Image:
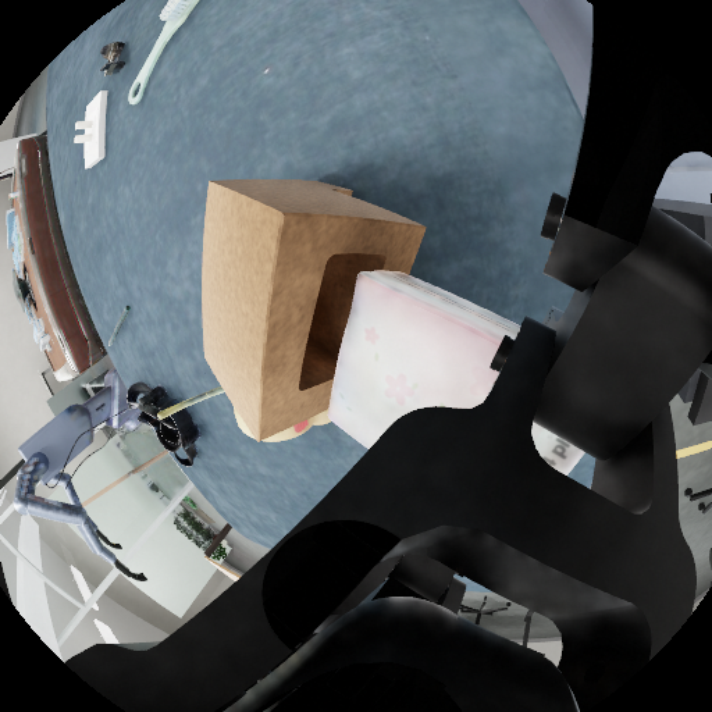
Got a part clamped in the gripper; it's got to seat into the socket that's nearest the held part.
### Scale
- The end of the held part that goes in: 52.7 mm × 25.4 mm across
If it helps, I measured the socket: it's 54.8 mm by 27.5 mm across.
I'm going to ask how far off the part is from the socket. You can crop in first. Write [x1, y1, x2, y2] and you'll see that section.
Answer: [290, 210, 690, 610]
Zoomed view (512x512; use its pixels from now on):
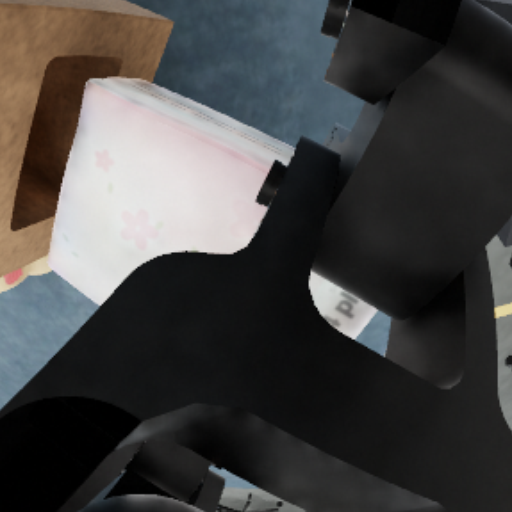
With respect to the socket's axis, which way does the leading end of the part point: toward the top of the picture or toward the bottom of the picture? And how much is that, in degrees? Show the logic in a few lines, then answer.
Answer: Leading end at [87, 170]
50 mm back along its center line: [262, 272]
If it were straight, that would be at [242, 301]
The difference has a component of 34.8 px toward the top of the picture
At about 4.6 px/mm, that's 34.8 / 4.6 = 7.6 mm
Its tail end leans asin(7.6 / 50) = 9° that way, so its leading end points toward the bottom of the picture
=> Down, 9°
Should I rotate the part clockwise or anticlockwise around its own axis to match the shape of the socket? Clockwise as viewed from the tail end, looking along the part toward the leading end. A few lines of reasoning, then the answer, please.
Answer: Across its leading end, its midline runs from [67, 247] to [113, 74]
Matched to the socket, that would run from [70, 244] to [109, 75]
So it's rolled about 4° clockwise
=> Anticlockwise
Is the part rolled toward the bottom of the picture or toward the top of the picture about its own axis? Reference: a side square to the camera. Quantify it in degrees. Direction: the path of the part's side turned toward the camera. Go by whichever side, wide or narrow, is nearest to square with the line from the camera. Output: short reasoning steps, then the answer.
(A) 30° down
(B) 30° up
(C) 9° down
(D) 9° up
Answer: Across its leading end, its midline runs from [67, 247] to [113, 74]
Square to the camera, that would run from [38, 255] to [136, 86]
So it's rolled about 30° toward the bottom of the picture
=> A
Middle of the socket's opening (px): [62, 148]
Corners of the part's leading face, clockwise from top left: [82, 76], [138, 73], [91, 232], [40, 263]
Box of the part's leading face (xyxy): [40, 73, 138, 263]
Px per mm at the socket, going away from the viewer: 2.1
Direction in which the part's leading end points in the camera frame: [-0.76, -0.46, 0.45]
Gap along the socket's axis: 10.4 mm
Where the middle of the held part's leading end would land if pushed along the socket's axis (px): [62, 149]
